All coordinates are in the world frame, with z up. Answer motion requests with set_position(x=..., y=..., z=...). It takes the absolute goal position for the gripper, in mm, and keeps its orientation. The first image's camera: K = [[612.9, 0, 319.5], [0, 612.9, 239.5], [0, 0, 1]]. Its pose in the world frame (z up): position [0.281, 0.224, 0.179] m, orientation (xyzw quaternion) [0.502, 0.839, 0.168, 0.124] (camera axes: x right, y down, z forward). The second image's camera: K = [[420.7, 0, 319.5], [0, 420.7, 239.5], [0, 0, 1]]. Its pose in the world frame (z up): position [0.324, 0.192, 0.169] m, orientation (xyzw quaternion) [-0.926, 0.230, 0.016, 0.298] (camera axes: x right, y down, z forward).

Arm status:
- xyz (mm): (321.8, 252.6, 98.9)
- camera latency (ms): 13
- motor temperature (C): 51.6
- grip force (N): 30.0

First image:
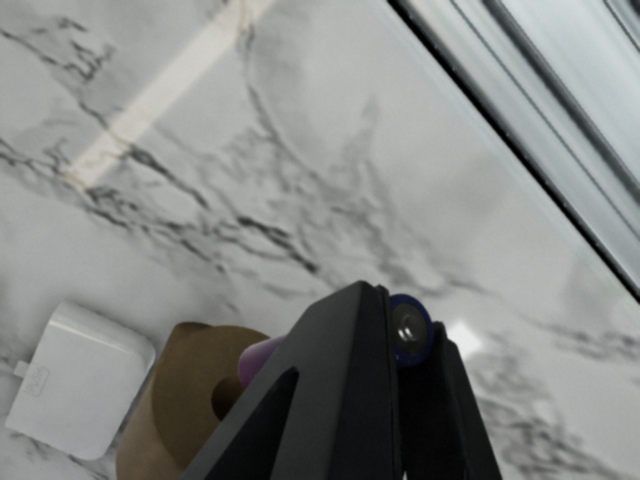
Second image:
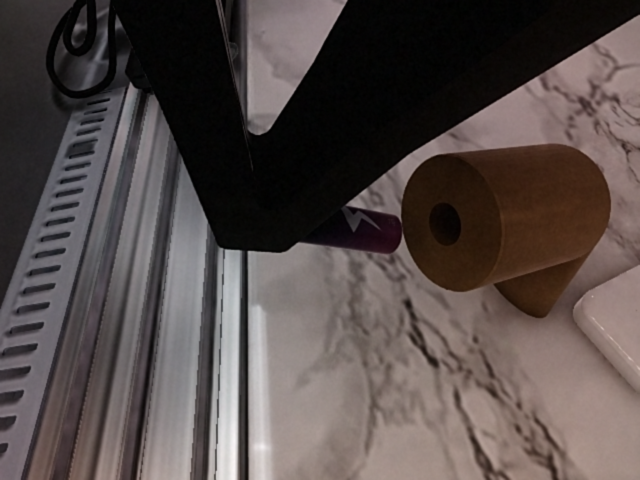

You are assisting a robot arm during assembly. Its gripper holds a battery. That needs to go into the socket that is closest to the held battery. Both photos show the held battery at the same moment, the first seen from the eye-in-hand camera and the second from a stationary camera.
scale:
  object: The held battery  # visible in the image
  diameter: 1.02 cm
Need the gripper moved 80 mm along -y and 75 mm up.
set_position(x=321.8, y=172.6, z=173.9)
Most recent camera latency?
13 ms
